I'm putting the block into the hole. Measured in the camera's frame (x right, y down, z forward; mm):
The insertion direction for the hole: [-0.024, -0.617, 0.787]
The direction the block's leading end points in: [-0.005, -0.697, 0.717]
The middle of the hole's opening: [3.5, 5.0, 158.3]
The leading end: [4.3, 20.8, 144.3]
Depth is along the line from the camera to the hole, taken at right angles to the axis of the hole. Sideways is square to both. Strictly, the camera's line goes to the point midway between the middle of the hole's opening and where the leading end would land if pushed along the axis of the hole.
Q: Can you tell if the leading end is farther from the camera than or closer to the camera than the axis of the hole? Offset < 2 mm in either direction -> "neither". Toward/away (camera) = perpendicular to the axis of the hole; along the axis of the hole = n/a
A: farther
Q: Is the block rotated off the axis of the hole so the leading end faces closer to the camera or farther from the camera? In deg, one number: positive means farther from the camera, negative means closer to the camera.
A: -6
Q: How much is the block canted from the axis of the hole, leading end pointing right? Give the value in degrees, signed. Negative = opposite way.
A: +2
